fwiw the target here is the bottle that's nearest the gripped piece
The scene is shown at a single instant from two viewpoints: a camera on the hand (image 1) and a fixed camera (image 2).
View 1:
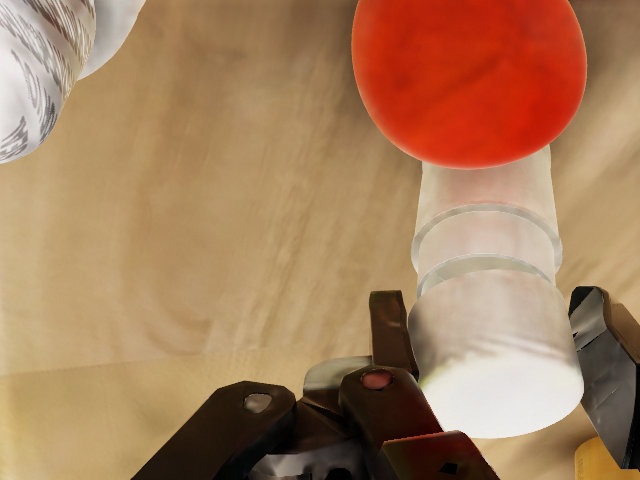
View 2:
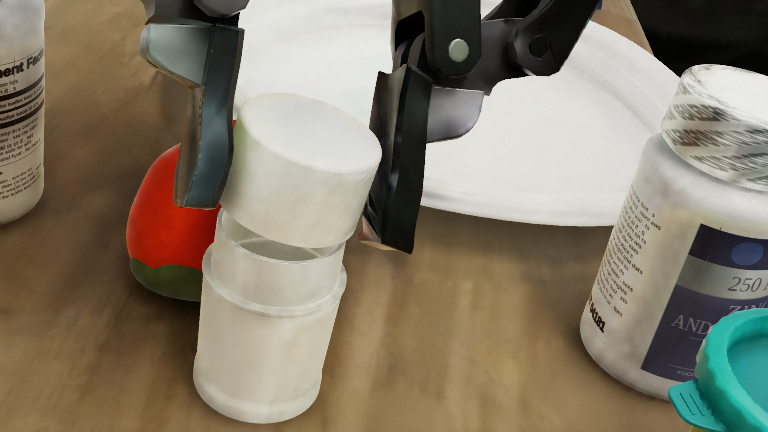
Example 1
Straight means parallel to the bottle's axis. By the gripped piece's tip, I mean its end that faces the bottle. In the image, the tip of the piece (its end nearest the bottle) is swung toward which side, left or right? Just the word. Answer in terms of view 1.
left
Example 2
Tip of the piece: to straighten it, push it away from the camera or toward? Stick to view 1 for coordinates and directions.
Away
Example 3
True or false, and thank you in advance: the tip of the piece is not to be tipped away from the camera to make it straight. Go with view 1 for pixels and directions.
False
